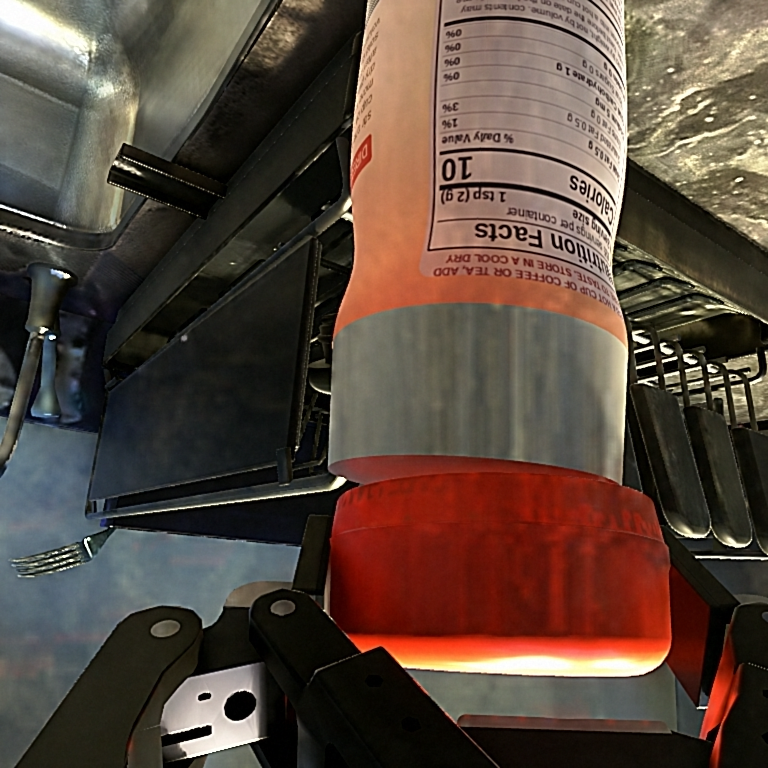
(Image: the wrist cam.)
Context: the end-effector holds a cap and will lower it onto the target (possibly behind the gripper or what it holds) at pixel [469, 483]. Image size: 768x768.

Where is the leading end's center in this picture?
[489, 507]

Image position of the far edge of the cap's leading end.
[487, 531]

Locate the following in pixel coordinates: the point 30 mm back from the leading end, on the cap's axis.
[493, 645]

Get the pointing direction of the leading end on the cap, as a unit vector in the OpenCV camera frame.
[0.04, -0.93, 0.36]

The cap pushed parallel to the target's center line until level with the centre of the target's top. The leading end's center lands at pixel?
[490, 487]

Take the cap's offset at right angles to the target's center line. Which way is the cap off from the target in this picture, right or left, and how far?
Right, 4.9 mm

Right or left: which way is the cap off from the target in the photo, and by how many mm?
Right, 4.9 mm

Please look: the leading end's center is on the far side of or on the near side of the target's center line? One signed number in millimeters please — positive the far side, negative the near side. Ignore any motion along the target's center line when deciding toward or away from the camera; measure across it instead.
4.4

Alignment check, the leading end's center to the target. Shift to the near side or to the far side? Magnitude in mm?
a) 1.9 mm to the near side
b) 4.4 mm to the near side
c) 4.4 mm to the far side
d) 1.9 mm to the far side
b

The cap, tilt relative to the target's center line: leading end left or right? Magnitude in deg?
left, 3.4 degrees

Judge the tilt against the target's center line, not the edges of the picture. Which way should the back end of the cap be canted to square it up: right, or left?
It should be canted left.

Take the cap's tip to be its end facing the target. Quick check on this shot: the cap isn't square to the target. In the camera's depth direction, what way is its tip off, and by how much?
Away from the camera, 4.5°

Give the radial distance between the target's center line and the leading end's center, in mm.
6.6 mm
